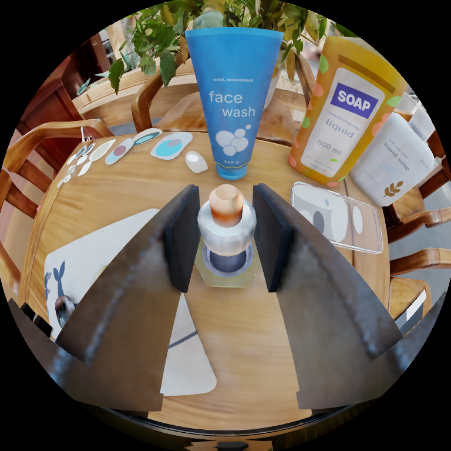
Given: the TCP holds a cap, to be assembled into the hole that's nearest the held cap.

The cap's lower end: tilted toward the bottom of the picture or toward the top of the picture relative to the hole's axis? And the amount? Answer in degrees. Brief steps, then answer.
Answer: Lower end at (227, 232)
30 mm back along its center line: (226, 200)
If it were straight, that would be at (226, 209)
The difference has a component of 8.9 px toward the top of the picture
At about 1.97 px/mm, that's 8.9 / 1.97 = 4.5 mm
Its top leans asin(4.5 / 30) = 9° that way, so its lower end points toward the bottom of the picture
=> Down, 9 degrees
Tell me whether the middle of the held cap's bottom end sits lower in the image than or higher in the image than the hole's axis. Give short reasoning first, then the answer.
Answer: Lower end at (227, 232), hole at (227, 251)
Gap along the axis ≈ 31.2 mm
Pushed straight in, it lands at (227, 245)
Its miss has a component of 6.4 px toward the top of the picture
Scale that way ≈ 1.23 px/mm
Offset = 6.4 / 1.23 = 5.2 mm
=> Higher
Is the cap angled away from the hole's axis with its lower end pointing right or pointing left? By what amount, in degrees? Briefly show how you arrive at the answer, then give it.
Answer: Lower end at (227, 232)
30 mm back along its center line: (226, 200)
If it were straight, that would be at (226, 209)
The difference has a component of 0.4 px left
At about 2.26 px/mm, that's 0.4 / 2.26 = 0.2 mm
Its top leans asin(0.2 / 30) = 0° that way
=> 0 degrees
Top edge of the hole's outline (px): (227, 231)
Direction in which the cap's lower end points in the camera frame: [0.03, 0.51, 0.86]
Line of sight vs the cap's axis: 28 degrees
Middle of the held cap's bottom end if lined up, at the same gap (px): (227, 240)
